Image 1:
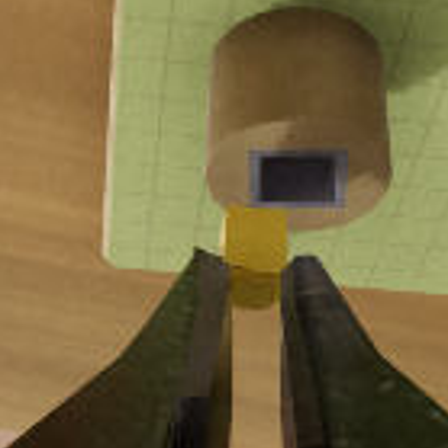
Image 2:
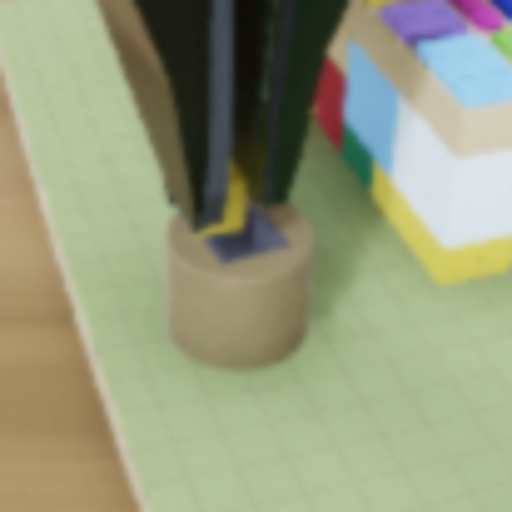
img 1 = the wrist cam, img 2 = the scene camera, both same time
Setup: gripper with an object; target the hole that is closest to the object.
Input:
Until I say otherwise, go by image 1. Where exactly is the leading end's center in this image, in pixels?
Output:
(252, 225)
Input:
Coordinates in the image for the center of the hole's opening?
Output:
(298, 179)
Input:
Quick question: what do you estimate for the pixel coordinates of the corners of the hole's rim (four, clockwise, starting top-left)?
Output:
(258, 155), (338, 155), (335, 202), (259, 202)
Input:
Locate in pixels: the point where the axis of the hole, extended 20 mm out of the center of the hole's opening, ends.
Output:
(300, 309)
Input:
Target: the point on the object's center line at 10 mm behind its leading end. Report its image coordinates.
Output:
(251, 289)
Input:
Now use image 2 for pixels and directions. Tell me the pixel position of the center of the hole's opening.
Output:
(240, 233)
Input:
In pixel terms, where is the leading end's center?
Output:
(213, 219)
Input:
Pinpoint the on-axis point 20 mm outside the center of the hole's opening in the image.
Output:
(245, 133)
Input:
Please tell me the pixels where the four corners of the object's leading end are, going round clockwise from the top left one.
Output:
(184, 209), (230, 203), (243, 229), (196, 236)
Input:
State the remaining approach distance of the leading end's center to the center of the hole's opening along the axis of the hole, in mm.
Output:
6.1 mm
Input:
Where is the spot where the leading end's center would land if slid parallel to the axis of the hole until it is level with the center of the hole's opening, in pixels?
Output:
(213, 248)
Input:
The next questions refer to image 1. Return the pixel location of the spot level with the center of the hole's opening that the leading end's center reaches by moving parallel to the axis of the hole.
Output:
(252, 188)
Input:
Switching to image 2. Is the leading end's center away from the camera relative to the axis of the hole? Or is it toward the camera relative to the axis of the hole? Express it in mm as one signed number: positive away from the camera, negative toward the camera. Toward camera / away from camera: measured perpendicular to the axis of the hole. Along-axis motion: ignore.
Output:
-4.5
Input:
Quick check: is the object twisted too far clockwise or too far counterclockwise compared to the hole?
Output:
clockwise
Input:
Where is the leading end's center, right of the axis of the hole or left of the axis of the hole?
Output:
left
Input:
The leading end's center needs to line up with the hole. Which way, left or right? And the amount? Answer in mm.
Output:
4.5 mm right
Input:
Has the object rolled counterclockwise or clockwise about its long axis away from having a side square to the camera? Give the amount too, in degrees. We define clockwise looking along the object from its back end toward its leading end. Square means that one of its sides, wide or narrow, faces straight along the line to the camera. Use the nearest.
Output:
Unclear from this view: probably between 16 degrees clockwise and 26 degrees counterclockwise. A closer look or another angle would help.
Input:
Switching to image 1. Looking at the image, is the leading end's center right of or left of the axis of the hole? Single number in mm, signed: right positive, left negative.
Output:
-6.0
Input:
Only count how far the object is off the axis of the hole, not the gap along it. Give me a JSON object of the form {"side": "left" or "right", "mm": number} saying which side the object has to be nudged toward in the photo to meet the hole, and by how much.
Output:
{"side": "right", "mm": 6.0}
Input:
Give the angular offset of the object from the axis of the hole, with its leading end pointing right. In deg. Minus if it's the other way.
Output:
0
